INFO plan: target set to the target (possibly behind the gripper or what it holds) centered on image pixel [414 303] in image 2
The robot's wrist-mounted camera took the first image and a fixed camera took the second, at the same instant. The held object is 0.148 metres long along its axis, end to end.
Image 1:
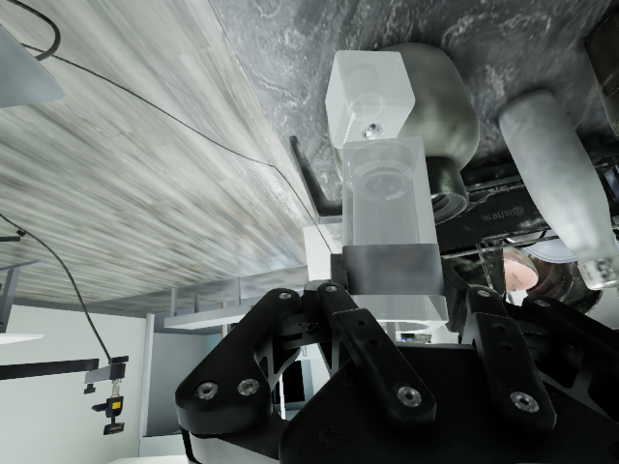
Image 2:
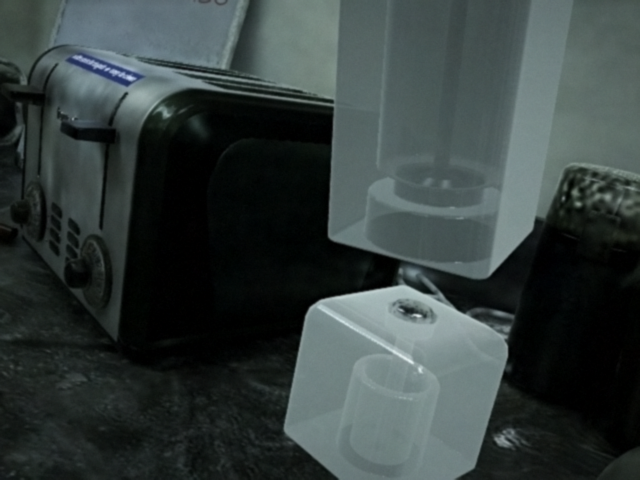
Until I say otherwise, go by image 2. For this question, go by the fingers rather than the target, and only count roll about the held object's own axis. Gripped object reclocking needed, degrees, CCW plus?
-6.9°
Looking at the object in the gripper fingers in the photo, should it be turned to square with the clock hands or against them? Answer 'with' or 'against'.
with
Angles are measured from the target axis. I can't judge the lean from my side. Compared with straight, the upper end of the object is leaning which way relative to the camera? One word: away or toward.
toward
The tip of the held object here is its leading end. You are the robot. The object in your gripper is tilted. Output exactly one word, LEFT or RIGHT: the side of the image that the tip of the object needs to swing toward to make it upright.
LEFT
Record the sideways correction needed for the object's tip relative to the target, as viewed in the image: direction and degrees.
Left, 6.8°
